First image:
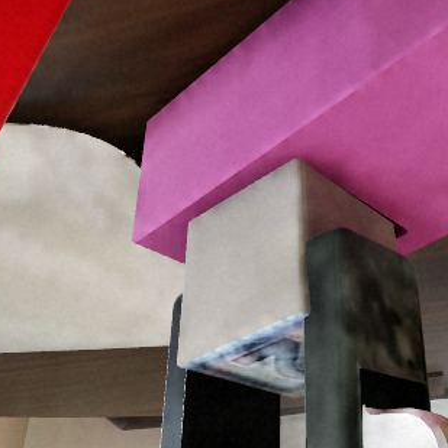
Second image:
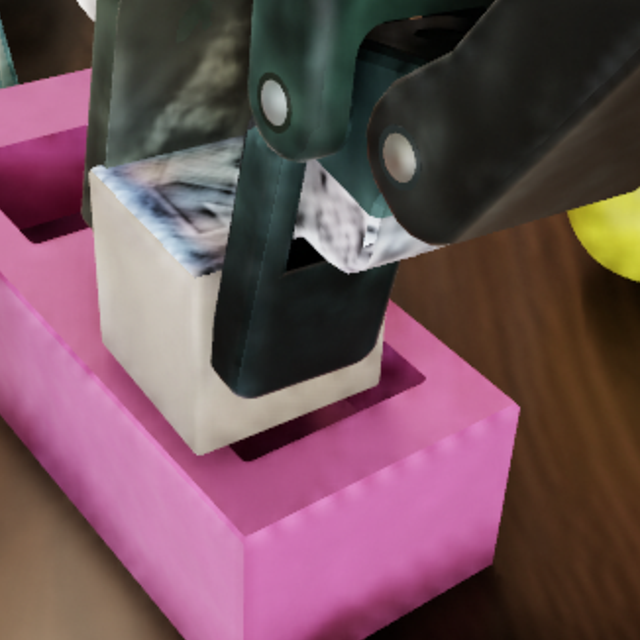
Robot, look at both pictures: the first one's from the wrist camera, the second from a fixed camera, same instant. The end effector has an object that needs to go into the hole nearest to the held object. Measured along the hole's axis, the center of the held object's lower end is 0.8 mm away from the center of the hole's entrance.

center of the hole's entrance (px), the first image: [306, 232]
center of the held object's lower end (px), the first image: [293, 221]
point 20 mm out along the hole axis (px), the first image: [312, 325]
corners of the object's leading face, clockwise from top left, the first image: [186, 220], [295, 153], [394, 222], [291, 272]
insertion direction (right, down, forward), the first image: [-0.08, -0.82, 0.57]
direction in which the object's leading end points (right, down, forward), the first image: [-0.08, -0.82, 0.56]
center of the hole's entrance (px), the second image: [281, 362]
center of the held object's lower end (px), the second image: [241, 365]
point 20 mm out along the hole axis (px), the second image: [285, 243]
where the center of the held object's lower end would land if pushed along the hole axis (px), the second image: [241, 369]
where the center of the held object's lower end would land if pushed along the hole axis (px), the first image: [293, 218]
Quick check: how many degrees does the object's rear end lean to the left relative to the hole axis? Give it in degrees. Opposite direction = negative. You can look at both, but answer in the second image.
-1
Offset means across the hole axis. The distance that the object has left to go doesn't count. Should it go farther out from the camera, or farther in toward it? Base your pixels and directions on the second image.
Farther out from the camera, 1.6 mm.
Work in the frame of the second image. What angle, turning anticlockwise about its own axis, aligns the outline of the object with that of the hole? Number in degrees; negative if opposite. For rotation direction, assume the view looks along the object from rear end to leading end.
+2
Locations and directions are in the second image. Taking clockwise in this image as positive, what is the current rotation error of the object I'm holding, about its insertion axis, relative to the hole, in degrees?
+2°
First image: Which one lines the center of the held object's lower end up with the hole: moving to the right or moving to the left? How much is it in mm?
2.4 mm right
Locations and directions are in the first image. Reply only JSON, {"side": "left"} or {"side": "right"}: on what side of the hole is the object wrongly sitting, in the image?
{"side": "left"}
